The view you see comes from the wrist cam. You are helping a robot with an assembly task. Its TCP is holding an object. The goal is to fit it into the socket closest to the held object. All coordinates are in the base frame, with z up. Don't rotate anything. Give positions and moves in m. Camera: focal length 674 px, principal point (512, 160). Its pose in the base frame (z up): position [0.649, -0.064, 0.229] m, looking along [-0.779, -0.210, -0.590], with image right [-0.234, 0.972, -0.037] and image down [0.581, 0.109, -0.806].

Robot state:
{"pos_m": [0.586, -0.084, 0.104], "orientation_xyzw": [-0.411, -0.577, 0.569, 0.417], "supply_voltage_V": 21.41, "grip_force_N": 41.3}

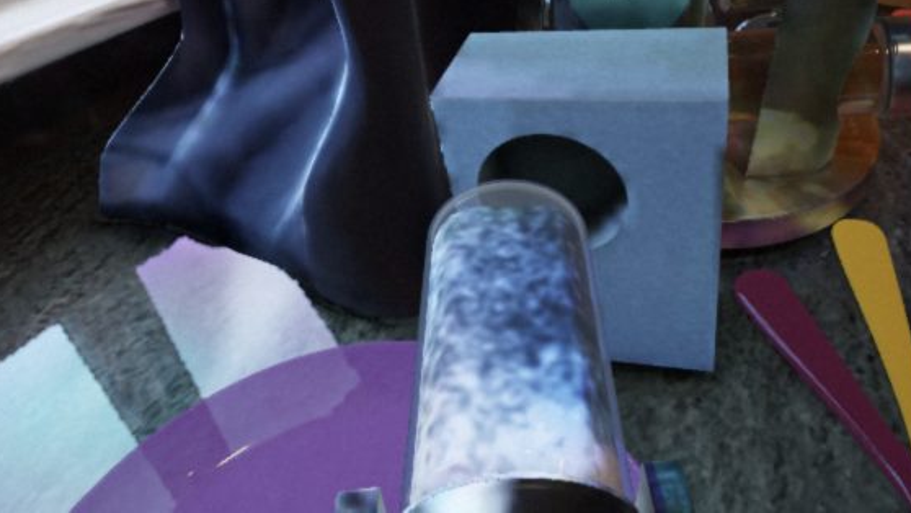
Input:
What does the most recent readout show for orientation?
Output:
[-0.411, -0.577, 0.569, 0.417]
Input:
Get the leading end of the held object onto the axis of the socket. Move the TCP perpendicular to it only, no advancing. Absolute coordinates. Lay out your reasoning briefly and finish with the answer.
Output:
Now at [0.586, -0.084, 0.104]
Move by [0.000, 0.006, -0.012]
x: 0.586 + 0.000 = 0.586
y: -0.084 + 0.006 = -0.078
z: 0.104 - 0.012 = 0.092
Final answer: [0.586, -0.078, 0.092]
